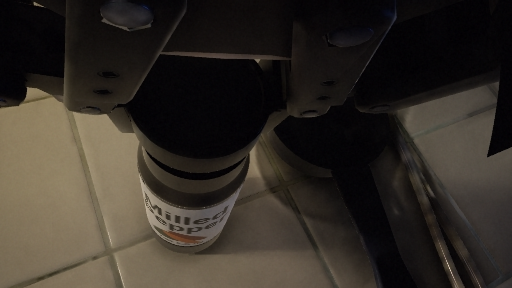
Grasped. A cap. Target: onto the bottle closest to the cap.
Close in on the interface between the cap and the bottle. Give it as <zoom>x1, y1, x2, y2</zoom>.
<zoom>70, 30, 280, 240</zoom>
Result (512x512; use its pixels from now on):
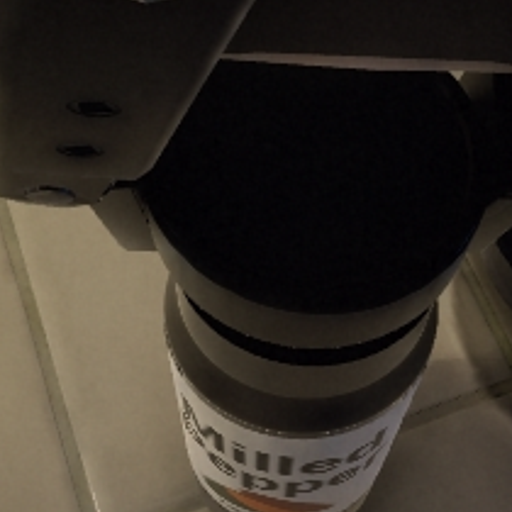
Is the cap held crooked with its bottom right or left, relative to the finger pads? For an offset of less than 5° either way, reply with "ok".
ok
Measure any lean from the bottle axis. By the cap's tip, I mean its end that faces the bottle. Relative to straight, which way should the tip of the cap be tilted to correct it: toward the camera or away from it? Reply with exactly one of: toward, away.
toward
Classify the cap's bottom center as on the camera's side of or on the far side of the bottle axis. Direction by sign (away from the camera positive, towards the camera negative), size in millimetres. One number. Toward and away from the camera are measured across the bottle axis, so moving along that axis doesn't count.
2.5
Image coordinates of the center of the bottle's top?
(312, 239)
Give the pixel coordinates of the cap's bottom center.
(314, 199)
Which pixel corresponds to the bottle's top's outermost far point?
(325, 130)
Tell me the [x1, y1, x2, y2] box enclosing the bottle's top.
[170, 129, 446, 366]
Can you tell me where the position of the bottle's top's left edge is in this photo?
(171, 222)
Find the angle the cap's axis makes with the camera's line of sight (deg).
28.8°
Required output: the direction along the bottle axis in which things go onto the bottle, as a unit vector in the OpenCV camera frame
[-0.20, 0.47, 0.86]
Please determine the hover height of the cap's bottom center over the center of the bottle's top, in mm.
6.9 mm
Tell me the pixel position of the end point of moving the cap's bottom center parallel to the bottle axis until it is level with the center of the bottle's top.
(311, 224)
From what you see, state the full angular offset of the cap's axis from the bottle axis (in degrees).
4.2°
